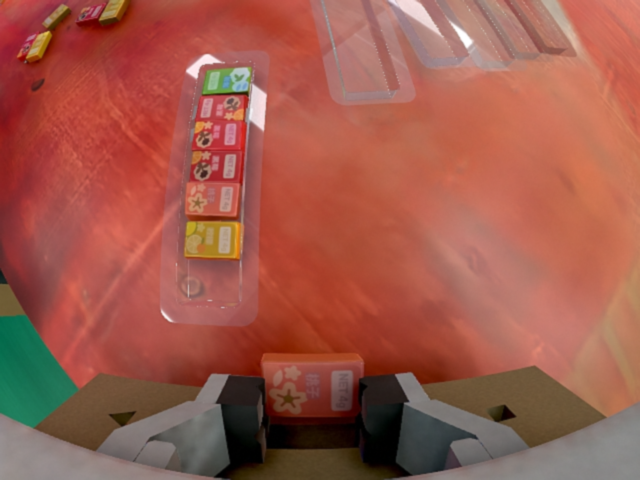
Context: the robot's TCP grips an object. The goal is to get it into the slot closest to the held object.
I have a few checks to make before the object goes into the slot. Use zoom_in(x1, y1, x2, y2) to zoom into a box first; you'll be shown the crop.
zoom_in(180, 250, 410, 480)
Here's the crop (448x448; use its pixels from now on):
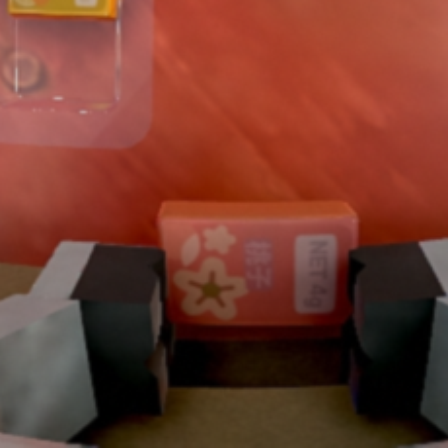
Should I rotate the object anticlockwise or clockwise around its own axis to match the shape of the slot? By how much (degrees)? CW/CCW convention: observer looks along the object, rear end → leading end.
0°
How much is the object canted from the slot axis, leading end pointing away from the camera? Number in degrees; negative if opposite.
-5
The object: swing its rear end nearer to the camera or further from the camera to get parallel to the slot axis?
nearer
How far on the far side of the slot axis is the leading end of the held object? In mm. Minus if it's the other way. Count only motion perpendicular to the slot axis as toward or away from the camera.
0.2
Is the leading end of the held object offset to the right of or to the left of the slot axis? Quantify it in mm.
right, 0.2 mm
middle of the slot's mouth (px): [256, 363]
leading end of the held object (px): [257, 322]
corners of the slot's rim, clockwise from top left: [155, 338], [357, 336], [369, 383], [144, 385]
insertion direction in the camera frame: [0.00, 1.00, 0.09]
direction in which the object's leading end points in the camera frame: [0.00, 1.00, 0.00]
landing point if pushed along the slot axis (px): [258, 362]
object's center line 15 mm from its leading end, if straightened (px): [256, 230]
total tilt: 5°
